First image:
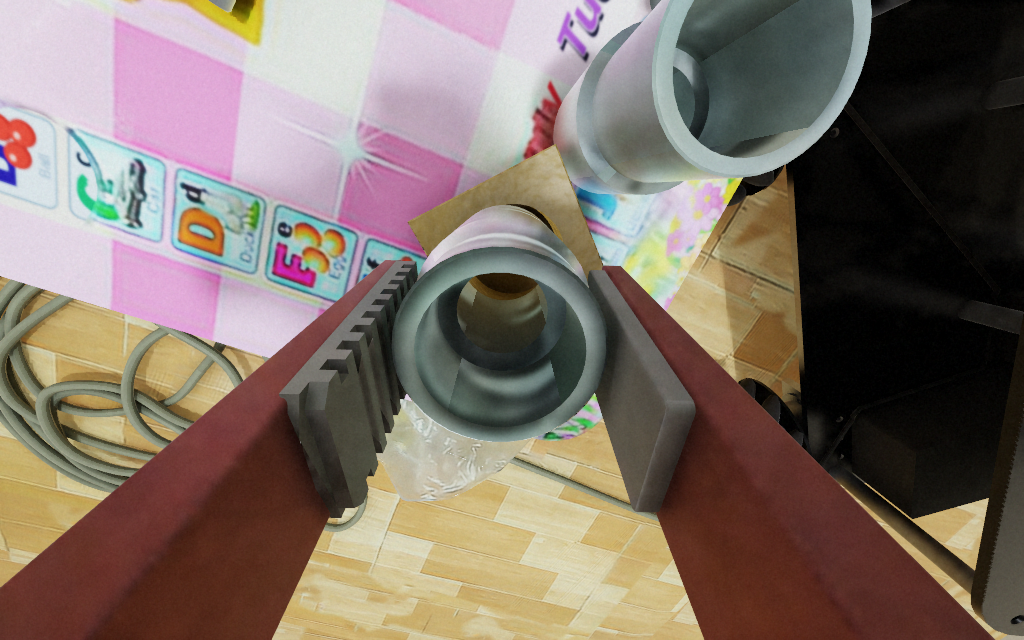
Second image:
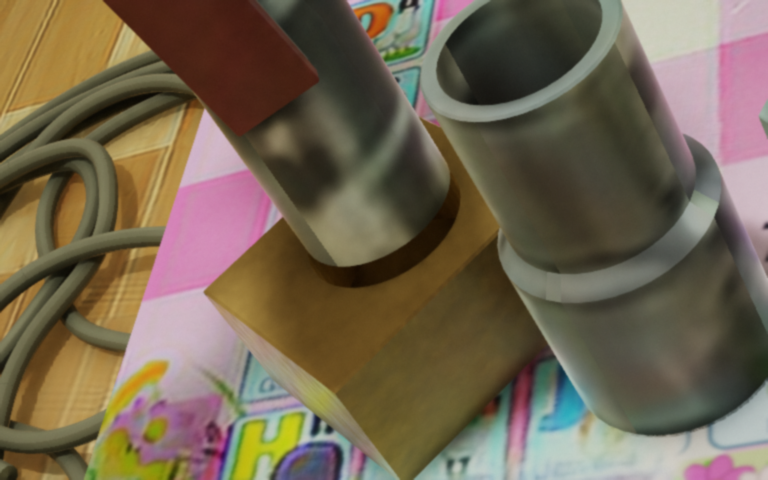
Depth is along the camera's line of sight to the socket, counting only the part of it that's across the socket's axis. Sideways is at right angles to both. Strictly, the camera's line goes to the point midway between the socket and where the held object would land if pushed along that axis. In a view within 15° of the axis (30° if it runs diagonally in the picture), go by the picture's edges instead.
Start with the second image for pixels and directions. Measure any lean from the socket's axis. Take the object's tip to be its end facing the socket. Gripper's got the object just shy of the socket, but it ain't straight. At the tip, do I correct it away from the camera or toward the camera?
Away
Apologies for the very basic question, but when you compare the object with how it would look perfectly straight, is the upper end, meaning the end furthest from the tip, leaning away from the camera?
Yes
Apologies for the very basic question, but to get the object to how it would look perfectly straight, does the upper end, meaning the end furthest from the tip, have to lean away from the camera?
No
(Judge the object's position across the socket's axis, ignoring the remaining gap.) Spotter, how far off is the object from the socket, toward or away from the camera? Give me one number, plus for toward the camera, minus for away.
-3.3 mm
